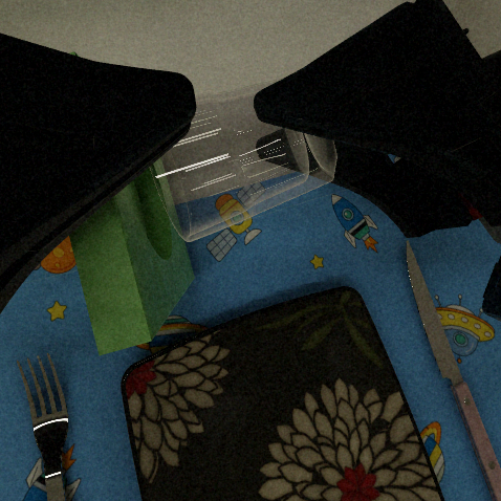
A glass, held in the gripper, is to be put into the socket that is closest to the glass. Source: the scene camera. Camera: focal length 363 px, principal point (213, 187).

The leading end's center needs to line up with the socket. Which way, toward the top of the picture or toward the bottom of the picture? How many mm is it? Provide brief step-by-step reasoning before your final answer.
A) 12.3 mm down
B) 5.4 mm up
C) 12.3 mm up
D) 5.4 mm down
Leading end at (167, 175), socket at (148, 190)
Gap along the axis ≈ 13.3 mm
Pushed straight in, it lands at (146, 181)
Its miss has a component of 9.1 px toward the top of the picture
Scale that way ≈ 1.67 px/mm
Offset = 9.1 / 1.67 = 5.4 mm
=> D

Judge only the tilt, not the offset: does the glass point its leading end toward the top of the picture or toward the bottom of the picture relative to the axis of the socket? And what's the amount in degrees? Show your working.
Leading end at (167, 175)
50 mm back along its center line: (247, 149)
If it were straight, that would be at (248, 150)
The difference has a component of 1.9 px toward the top of the picture
At about 1.7 px/mm, that's 1.9 / 1.7 = 1.1 mm
Its back end leans asin(1.1 / 50) = 1° that way, so its leading end points toward the bottom of the picture
=> down, 1 deg

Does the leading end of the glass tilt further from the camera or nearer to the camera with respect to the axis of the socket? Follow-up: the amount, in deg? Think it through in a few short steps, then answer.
If it were straight, the glass would be seen about 81° from end-on
It's seen about 80° from end-on
Its back end leans 81 - 80 = 1° nearer to the camera, so its leading end points further from the camera
=> further, 1 deg
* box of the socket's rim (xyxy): [119, 120, 171, 259]
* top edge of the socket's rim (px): (127, 121)
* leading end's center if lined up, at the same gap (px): (170, 183)
